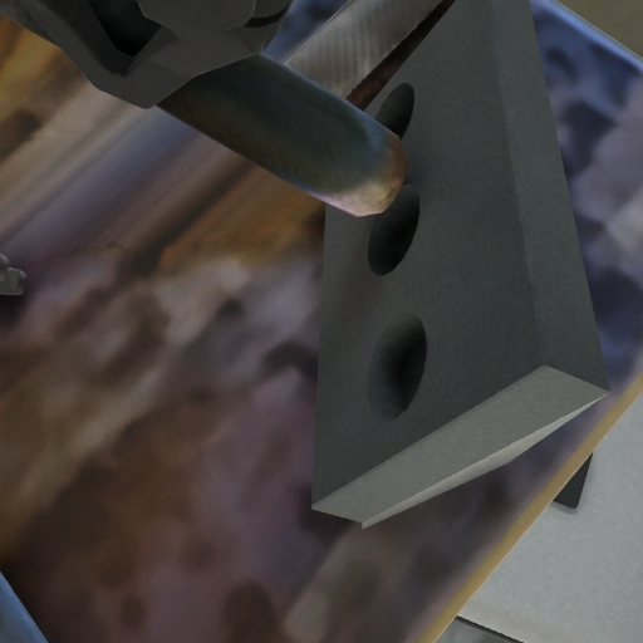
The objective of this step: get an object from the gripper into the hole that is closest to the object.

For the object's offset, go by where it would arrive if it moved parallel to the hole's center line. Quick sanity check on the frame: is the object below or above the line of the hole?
Above
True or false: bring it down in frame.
True
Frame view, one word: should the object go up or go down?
down
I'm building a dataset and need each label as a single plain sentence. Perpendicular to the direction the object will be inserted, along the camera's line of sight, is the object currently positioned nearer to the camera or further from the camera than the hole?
It is positioned further from the camera.
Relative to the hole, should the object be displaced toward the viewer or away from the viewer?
Toward the viewer
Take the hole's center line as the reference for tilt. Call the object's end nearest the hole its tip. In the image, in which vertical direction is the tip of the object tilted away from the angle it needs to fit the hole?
Down
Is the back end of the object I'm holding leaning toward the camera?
No.
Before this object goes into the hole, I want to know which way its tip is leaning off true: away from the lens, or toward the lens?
Toward the lens
